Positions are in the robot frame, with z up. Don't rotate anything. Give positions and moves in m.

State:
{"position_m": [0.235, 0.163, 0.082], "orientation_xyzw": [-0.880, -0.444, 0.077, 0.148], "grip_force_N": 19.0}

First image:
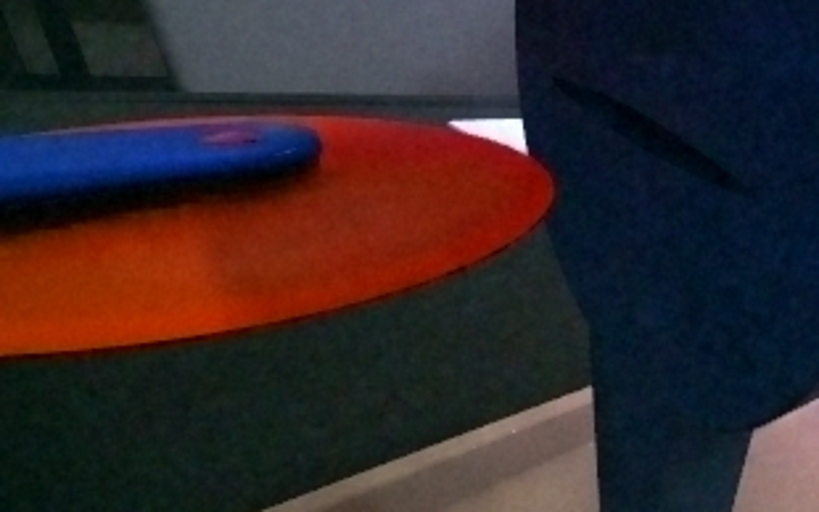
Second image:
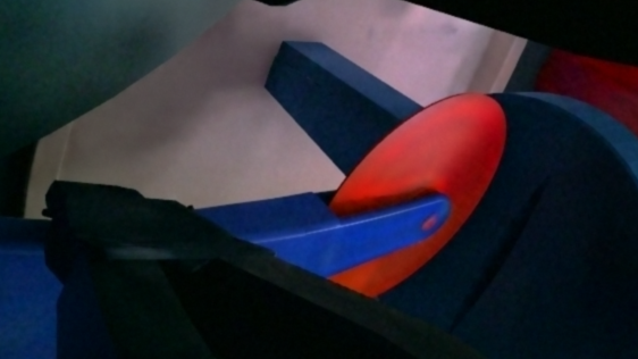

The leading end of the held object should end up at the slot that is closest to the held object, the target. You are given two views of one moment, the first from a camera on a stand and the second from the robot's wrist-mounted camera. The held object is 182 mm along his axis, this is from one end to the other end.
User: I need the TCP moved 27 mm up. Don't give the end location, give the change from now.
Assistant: [0.000, 0.000, 0.027]
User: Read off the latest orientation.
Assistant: [-0.880, -0.444, 0.077, 0.148]
